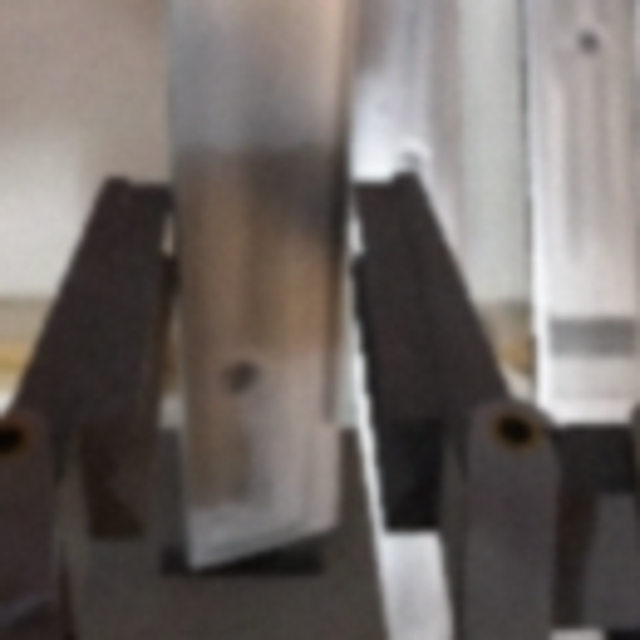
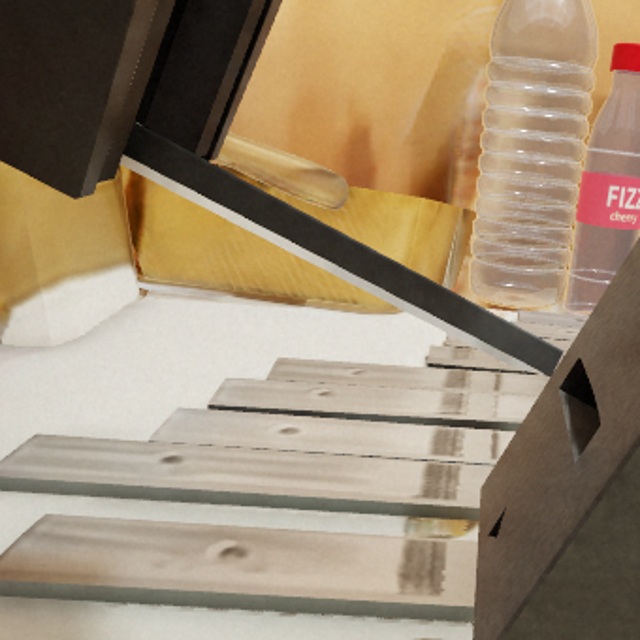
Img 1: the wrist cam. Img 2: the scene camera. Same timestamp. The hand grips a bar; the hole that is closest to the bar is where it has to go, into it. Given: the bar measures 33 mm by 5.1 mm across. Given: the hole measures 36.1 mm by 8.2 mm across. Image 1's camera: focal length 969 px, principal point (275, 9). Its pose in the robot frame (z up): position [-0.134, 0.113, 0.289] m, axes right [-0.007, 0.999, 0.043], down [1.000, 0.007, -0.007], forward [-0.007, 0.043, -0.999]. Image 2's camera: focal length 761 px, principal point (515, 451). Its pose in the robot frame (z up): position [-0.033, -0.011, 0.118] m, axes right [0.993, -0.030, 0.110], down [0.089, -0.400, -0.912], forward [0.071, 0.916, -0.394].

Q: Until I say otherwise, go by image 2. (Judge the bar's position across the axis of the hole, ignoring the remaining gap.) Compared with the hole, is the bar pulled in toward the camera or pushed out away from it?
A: Pushed out
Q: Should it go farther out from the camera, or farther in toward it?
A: Farther in toward the camera, 3.8 mm.
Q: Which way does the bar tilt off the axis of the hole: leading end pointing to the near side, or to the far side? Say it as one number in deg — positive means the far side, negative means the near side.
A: 1
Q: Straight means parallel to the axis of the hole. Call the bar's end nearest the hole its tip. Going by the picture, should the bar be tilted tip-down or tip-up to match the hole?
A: tip-down
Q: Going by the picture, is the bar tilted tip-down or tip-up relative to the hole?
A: tip-up
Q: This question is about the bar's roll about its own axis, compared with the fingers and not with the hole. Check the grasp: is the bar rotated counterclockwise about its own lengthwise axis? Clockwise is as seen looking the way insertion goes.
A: yes
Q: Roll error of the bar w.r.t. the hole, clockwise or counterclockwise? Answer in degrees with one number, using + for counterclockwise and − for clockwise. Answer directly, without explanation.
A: 17
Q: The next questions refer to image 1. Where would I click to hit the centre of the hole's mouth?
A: (241, 560)
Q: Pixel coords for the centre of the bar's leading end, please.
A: (262, 538)
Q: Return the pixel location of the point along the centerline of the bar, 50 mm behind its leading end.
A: (262, 354)
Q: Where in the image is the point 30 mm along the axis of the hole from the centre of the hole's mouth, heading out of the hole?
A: (243, 461)
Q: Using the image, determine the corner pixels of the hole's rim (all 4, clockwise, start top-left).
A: (160, 543), (321, 543), (324, 577), (157, 578)
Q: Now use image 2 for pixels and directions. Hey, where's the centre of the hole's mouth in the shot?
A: (578, 402)
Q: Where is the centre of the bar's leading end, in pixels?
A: (536, 358)
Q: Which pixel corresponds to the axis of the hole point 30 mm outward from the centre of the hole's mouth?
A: (427, 318)
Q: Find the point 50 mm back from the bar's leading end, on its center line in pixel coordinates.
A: (269, 219)
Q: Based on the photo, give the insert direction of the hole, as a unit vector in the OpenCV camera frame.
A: [0.86, 0.46, 0.22]
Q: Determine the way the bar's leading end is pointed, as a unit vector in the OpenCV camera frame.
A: [0.87, 0.43, 0.23]
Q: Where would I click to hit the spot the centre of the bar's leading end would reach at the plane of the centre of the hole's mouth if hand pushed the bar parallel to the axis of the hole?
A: (582, 384)
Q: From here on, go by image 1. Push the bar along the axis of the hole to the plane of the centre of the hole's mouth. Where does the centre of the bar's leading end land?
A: (261, 569)
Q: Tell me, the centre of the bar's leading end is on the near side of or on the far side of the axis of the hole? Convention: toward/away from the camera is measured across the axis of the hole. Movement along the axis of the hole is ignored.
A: near side
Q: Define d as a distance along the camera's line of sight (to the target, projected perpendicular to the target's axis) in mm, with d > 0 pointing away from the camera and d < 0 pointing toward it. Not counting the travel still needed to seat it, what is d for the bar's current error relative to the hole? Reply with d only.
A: -2.0
